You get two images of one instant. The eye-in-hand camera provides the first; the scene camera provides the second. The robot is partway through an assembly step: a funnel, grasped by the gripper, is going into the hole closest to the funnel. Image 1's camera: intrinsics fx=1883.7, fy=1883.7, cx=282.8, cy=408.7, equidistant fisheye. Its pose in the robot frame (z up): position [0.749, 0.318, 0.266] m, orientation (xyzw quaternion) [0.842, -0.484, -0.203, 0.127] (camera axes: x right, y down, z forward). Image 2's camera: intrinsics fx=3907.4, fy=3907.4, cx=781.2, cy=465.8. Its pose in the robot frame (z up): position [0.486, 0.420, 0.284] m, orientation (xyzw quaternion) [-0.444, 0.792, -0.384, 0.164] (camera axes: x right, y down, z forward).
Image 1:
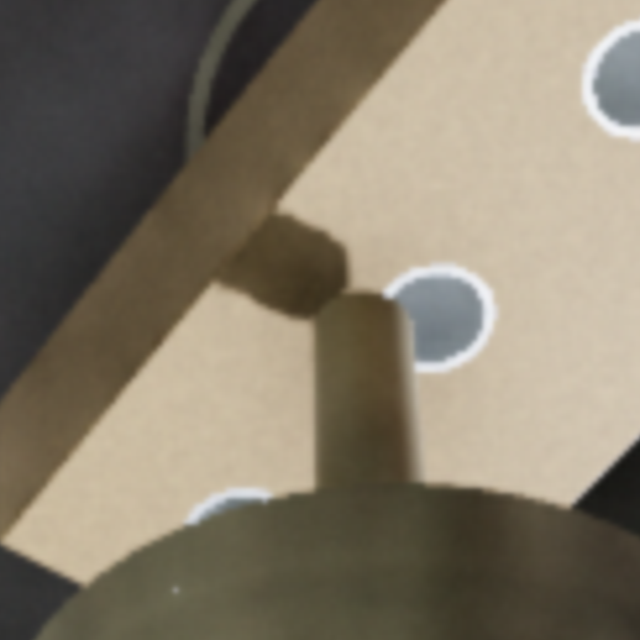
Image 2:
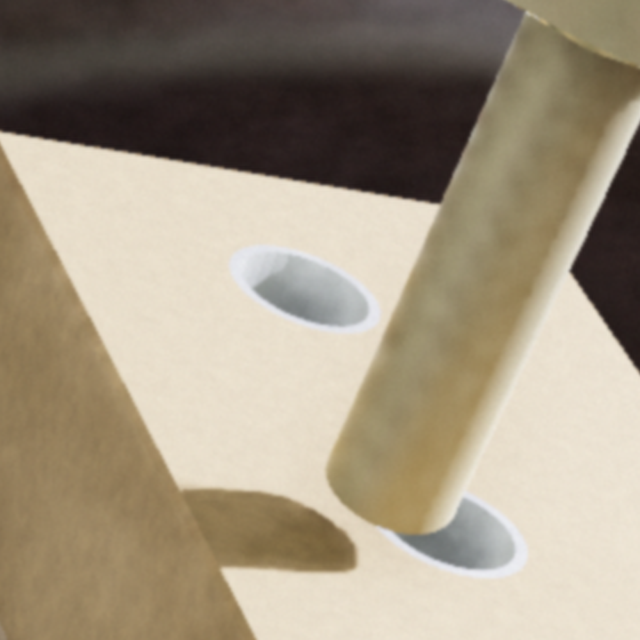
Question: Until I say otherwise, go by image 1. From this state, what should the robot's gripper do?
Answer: Tilt the funnel's tail end 8.2 deg right, pivoting on its leading end. Shift the funnel 7.2 mm right and 4.7 mm to the far side. Then push it straight in.
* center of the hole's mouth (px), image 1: (433, 319)
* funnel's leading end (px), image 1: (362, 331)
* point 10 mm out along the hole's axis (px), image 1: (452, 373)
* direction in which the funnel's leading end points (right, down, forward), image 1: [0.00, -0.63, 0.78]
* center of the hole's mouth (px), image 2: (447, 526)
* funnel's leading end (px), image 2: (390, 487)
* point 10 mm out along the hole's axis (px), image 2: (495, 417)
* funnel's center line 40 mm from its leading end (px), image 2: (591, 48)
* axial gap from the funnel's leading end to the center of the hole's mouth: 4.8 mm
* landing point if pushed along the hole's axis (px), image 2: (367, 541)
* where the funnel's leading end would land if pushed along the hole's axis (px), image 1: (354, 306)
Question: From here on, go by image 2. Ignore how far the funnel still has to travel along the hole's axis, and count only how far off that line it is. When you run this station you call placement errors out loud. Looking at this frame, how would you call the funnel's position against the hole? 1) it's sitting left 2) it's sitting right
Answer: 1
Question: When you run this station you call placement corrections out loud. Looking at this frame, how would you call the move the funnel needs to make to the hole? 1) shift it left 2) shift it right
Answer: 2
